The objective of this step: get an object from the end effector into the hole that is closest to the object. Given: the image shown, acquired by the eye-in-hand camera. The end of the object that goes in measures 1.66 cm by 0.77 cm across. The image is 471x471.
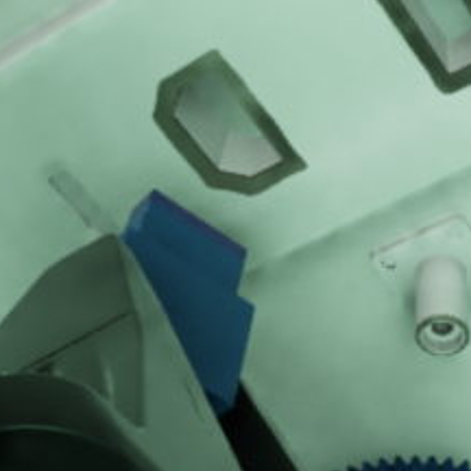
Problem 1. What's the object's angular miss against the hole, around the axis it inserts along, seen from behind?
18 degrees counterclockwise
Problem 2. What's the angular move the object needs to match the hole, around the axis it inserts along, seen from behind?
18 degrees clockwise
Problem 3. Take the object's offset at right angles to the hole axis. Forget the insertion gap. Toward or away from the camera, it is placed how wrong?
Too far away from the camera
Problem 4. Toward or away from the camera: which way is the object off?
Away from the camera
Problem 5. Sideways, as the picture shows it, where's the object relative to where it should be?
Too far left
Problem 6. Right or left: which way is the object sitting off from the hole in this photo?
left
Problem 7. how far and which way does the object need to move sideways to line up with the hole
0.6 mm right
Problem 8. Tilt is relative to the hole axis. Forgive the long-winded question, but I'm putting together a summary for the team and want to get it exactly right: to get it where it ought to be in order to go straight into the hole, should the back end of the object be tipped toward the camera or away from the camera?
Toward
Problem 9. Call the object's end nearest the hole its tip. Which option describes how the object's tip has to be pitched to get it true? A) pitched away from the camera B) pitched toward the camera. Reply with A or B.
A
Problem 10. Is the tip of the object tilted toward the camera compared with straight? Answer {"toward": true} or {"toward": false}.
{"toward": true}
